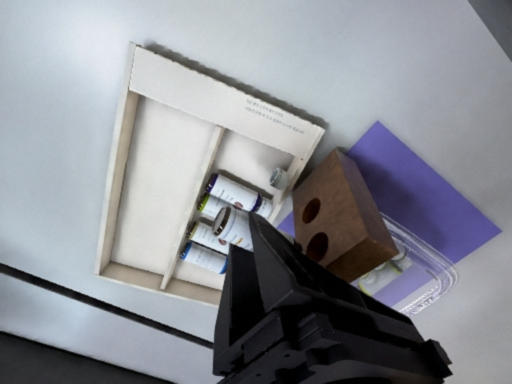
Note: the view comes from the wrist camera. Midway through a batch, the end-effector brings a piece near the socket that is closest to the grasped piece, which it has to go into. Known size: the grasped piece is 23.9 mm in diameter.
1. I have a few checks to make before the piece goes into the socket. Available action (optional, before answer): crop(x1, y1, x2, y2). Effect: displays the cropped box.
crop(160, 160, 360, 360)
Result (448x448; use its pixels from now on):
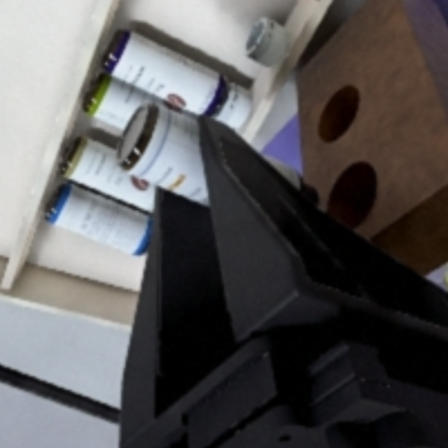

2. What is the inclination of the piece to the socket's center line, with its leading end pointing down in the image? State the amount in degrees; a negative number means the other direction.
-1

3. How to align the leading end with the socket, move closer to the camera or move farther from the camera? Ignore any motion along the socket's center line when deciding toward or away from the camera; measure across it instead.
Closer

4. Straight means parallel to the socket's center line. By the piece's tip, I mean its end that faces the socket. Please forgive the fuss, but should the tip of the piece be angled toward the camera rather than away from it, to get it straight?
Yes

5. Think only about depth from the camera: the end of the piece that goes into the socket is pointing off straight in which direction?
Away from the camera

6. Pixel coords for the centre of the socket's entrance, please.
[351, 196]

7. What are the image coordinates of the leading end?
[303, 209]

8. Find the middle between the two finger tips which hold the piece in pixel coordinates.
[195, 145]

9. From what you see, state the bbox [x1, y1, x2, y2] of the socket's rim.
[327, 161, 377, 233]

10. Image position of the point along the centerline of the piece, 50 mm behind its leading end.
[185, 156]

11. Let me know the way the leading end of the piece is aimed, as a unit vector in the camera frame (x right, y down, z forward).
[0.83, 0.43, 0.34]

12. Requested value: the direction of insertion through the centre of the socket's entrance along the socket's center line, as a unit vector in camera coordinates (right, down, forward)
[0.86, 0.45, 0.26]

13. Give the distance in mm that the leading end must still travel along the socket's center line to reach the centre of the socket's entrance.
14 mm

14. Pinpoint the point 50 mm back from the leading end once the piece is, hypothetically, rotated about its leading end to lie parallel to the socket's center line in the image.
[182, 153]

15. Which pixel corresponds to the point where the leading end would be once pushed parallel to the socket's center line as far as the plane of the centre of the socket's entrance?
[334, 223]

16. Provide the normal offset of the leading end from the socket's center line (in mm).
12 mm
